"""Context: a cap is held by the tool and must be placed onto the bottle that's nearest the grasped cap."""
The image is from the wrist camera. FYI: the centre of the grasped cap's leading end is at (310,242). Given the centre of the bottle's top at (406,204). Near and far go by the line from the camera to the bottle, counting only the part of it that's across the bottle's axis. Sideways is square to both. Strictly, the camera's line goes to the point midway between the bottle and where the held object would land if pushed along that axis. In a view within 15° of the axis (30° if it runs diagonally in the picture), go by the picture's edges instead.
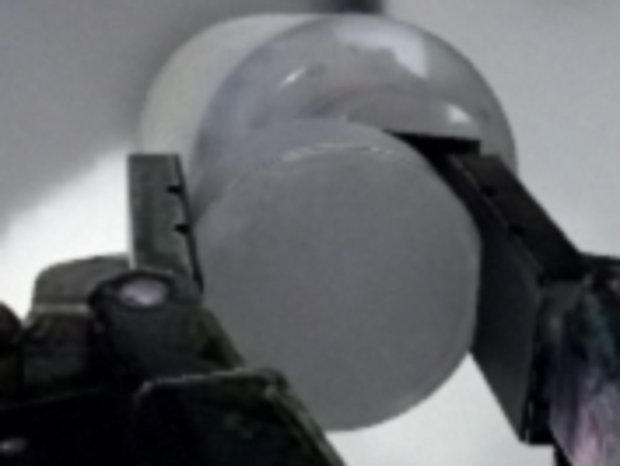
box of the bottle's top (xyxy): [298, 94, 511, 314]
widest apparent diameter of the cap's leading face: 262 px
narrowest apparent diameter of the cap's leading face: 242 px
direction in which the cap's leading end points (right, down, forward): [-0.02, -0.23, 0.97]
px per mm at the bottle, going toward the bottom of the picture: 6.8
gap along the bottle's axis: 6.7 mm
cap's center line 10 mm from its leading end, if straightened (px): (330,256)
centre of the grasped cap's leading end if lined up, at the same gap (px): (422,212)
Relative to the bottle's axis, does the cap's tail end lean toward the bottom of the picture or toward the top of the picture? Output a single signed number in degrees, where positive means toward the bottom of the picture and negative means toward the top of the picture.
+13
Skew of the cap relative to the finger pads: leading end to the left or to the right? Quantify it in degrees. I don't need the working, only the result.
0°
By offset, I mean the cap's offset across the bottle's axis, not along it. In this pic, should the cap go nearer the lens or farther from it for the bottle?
Farther
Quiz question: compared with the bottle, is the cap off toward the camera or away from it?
Toward it
